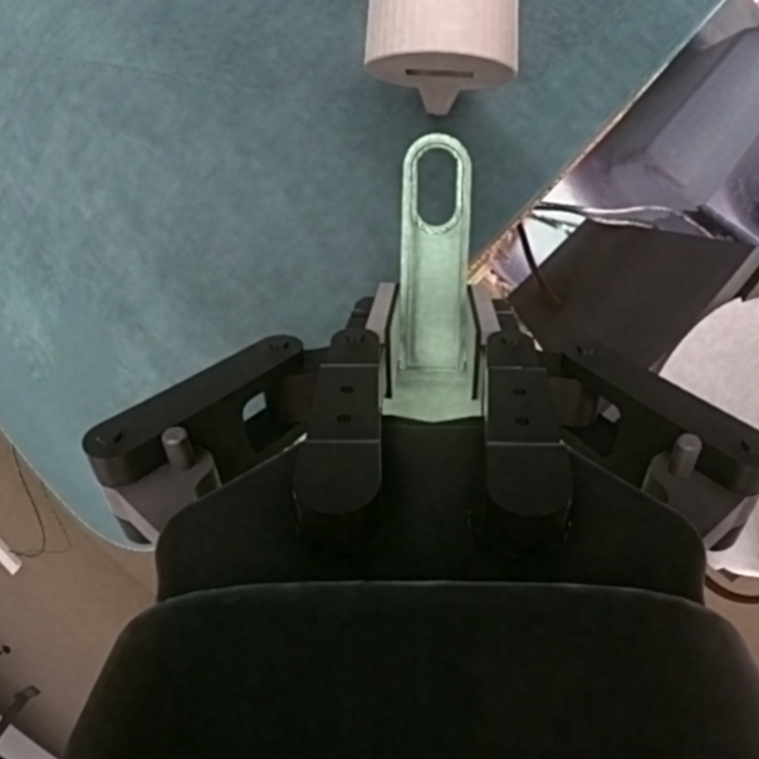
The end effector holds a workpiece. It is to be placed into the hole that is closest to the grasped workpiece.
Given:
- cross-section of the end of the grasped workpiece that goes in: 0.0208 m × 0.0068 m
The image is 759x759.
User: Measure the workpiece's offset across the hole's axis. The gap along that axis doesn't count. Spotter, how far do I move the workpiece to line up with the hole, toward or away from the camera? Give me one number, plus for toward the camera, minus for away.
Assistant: -6.0 mm

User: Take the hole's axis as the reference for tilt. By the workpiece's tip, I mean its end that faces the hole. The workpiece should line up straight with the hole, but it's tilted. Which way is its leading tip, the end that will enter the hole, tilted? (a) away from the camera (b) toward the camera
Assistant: b

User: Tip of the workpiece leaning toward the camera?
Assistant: Yes

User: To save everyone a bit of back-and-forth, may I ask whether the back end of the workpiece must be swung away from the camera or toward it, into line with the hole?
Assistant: Toward
